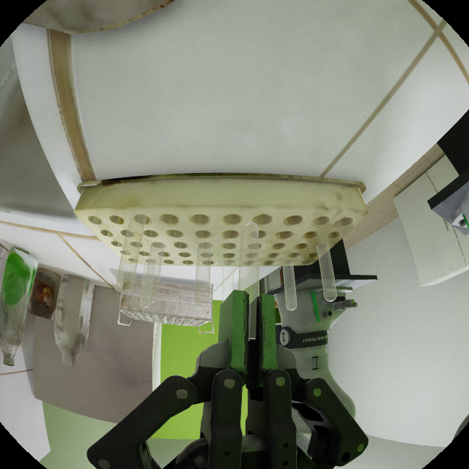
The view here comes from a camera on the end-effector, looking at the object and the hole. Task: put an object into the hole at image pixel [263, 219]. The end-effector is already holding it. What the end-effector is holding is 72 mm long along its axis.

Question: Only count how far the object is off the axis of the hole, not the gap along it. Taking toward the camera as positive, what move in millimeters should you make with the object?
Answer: -2.5 mm
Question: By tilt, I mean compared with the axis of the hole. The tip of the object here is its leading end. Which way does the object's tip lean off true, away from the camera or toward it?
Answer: Away
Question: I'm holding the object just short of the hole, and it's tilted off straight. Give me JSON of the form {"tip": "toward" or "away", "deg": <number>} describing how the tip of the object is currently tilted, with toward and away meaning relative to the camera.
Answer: {"tip": "away", "deg": 8}
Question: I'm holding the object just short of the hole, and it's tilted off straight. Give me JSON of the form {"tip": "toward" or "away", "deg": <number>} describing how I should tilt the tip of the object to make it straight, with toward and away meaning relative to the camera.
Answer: {"tip": "toward", "deg": 8}
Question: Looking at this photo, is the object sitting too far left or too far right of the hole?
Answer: It's sitting too far left.
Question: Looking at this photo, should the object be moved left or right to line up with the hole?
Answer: It should be moved right.
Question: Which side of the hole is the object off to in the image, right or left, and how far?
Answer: Left, 9.4 mm
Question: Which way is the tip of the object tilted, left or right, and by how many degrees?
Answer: Right, 2 degrees
